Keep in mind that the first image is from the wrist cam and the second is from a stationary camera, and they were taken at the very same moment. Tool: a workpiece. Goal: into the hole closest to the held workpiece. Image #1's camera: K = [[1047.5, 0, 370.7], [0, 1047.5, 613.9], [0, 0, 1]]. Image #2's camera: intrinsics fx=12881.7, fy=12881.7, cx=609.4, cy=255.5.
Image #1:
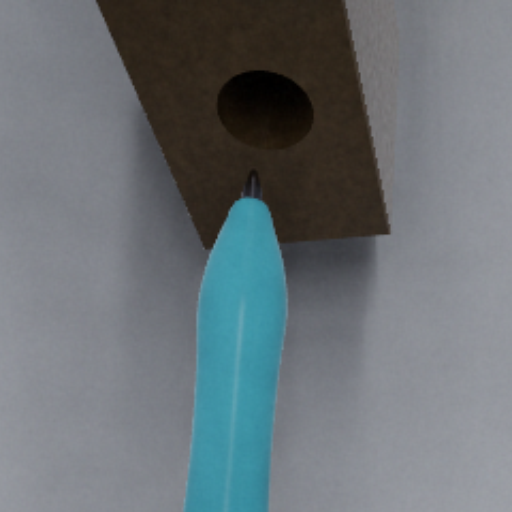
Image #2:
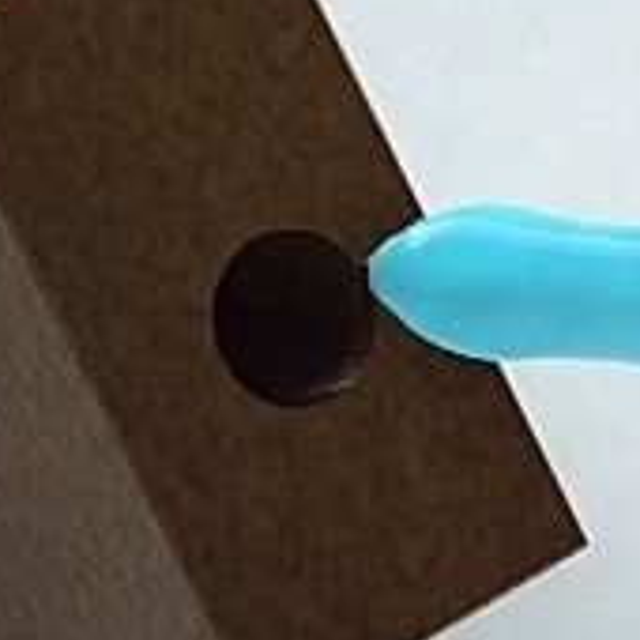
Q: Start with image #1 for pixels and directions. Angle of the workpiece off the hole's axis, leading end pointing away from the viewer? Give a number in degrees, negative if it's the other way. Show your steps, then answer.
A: If it were straight, the workpiece would be seen about 46° from end-on
It's seen about 54° from end-on
Its tail end leans 54 - 46 = 8° away from the viewer, so its leading end points toward the viewer
Answer: -8
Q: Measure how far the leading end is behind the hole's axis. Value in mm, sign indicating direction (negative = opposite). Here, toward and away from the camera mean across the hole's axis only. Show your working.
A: Image #1: leading end at x=254, y=169, hole at x=265, y=111
Image #2: leading end at x=357, y=268, hole at x=294, y=318
Let g be the gap along the axis, d the offset away from image #1's camera, and s the offset to the right in image #1
s ≈ -0.6 mm
In image #1 it looks 5.9 mm out along the axis: 0.68 g + 0.73 d = 5.9
In image #2 it looks -2.1 mm across the axis (down is positive): 1.0 d + 0.08 s = -2.1
Solving: g = 10.9 mm, d = -2.1 mm
Answer: -2.1
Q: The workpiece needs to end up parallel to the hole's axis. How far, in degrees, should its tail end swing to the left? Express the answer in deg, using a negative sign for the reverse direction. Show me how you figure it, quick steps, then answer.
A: Leading end at x=254, y=169
30 mm back along its center line: x=233, y=422
If it were straight, that would be at x=228, y=400
The difference has a component of 6.9 px to the right
At about 9.95 px/mm, that's 6.9 / 9.95 = 0.7 mm
Its tail end leans asin(0.7 / 30) = 1° that way, so its leading end points to the left
Answer: 1
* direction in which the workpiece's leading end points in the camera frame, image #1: [0.05, -0.97, 0.23]
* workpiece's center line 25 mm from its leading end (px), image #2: x=558, y=287
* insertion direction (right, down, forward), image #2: [-0.46, 0.10, 0.88]
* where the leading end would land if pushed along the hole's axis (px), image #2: x=280, y=286
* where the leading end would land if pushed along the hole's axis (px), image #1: x=262, y=96
